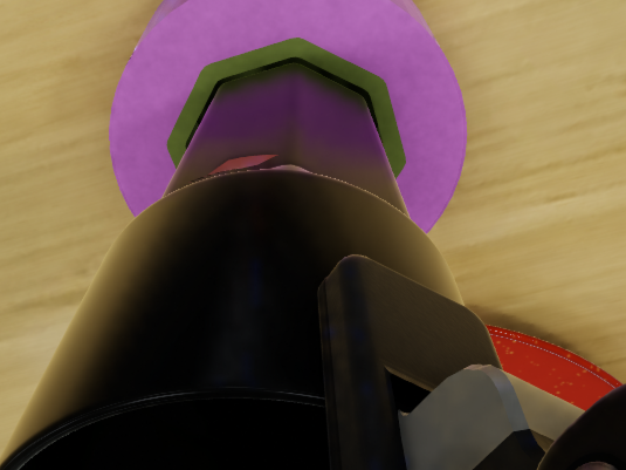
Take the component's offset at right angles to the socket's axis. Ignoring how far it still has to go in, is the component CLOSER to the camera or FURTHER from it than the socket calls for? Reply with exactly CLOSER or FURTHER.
CLOSER
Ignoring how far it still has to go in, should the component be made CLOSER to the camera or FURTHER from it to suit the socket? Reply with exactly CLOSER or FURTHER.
FURTHER
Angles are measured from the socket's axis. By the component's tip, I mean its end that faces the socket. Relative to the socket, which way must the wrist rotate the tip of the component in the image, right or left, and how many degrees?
Left, 2 degrees
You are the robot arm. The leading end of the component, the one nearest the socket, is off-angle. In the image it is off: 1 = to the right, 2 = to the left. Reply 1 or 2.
1
